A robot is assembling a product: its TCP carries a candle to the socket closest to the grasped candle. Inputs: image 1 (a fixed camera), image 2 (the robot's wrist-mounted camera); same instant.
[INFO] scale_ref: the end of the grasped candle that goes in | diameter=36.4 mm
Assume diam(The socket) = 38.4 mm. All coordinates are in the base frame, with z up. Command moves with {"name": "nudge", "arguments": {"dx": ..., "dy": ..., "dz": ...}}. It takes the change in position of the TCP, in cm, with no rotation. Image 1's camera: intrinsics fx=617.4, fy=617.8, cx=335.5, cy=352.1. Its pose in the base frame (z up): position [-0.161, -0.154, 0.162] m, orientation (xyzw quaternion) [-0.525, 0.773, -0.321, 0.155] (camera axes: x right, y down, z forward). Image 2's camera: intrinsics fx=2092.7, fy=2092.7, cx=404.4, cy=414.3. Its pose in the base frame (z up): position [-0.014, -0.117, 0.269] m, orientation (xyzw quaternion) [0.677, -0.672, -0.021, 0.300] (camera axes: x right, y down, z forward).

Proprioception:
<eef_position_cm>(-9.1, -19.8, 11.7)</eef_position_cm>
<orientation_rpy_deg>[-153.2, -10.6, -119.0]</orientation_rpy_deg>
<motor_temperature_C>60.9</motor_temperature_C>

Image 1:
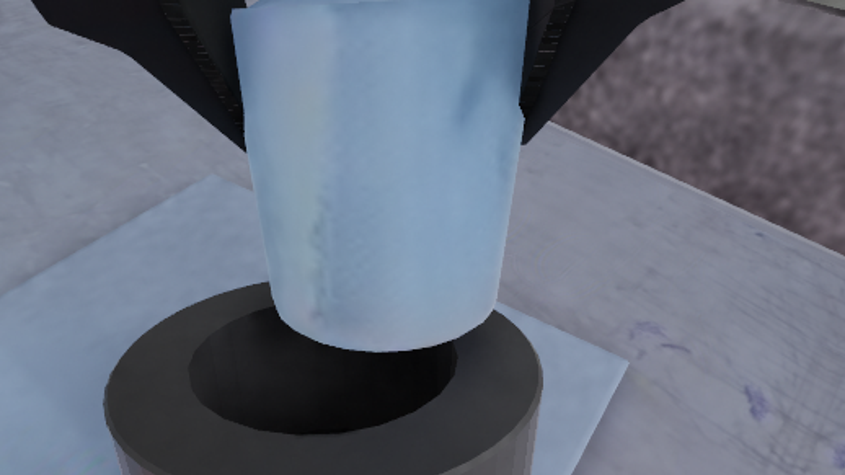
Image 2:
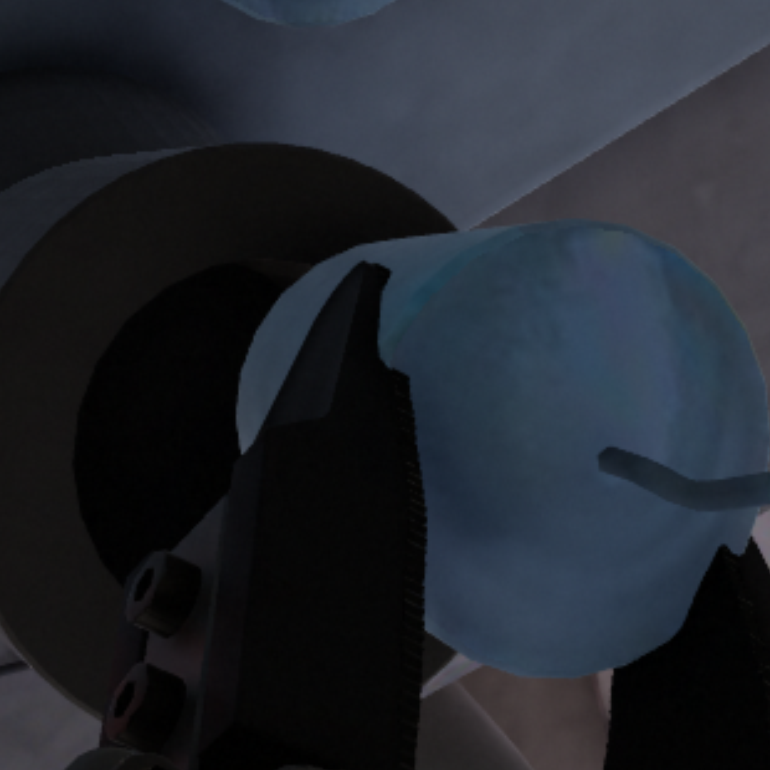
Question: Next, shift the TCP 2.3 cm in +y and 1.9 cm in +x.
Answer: {"name": "nudge", "arguments": {"dx": 1.9, "dy": 2.3, "dz": 0.0}}
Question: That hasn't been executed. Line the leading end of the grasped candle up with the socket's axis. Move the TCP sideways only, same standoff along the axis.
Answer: {"name": "nudge", "arguments": {"dx": -0.4, "dy": 1.2, "dz": 0.1}}
